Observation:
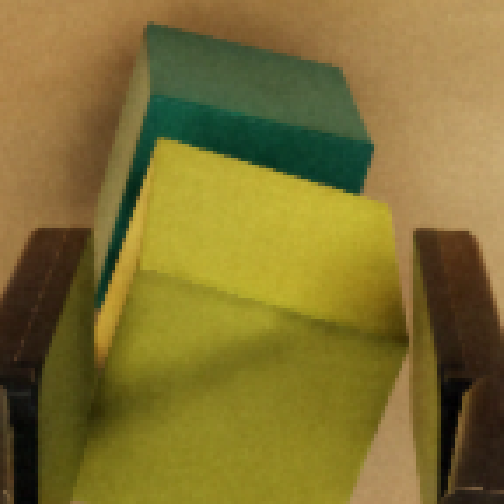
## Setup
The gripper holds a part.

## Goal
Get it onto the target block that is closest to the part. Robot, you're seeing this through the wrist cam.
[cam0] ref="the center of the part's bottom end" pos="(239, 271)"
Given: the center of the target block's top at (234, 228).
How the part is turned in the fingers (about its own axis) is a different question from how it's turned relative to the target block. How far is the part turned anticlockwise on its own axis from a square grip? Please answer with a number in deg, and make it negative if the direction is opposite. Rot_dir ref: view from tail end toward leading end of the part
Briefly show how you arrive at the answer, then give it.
Across its leading end, its midline runs from (124, 238) to (353, 304)
Square in the fingers, that would run from (120, 270) to (359, 272)
So it's rolled about 18° clockwise
Final answer: -18

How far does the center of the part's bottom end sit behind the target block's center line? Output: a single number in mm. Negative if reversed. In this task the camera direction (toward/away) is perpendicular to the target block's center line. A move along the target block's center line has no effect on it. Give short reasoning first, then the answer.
Leading end at (239, 271), target block at (234, 228)
Gap along the axis ≈ 5.3 mm
Pushed straight on, it lands at (236, 251)
Its miss has a component of 23.1 px away from the viewer
Scale that way ≈ 7.41 px/mm
Offset = 23.1 / 7.41 = 3.1 mm
Final answer: 3.1

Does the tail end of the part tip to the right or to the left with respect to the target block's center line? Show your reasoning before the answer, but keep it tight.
Leading end at (239, 271)
20 mm back along its center line: (235, 371)
If it were straight, that would be at (254, 358)
The difference has a component of 20.9 px to the left
At about 9.17 px/mm, that's 20.9 / 9.17 = 2.3 mm
Its tail end leans asin(2.3 / 20) = 7° that way, so its leading end points to the right
Final answer: Left

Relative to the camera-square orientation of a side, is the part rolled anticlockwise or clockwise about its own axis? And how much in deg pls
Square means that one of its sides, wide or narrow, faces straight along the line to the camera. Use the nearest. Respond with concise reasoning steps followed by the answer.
Across its leading end, its midline runs from (124, 238) to (353, 304)
Square to the camera, that would run from (120, 266) to (359, 277)
So it's rolled about 15° clockwise
Final answer: 15° clockwise

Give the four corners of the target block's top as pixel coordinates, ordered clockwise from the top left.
(150, 92), (378, 145), (314, 358), (90, 311)

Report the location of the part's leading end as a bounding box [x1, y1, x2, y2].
[92, 134, 391, 402]

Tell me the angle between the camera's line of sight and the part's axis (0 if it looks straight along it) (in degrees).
31
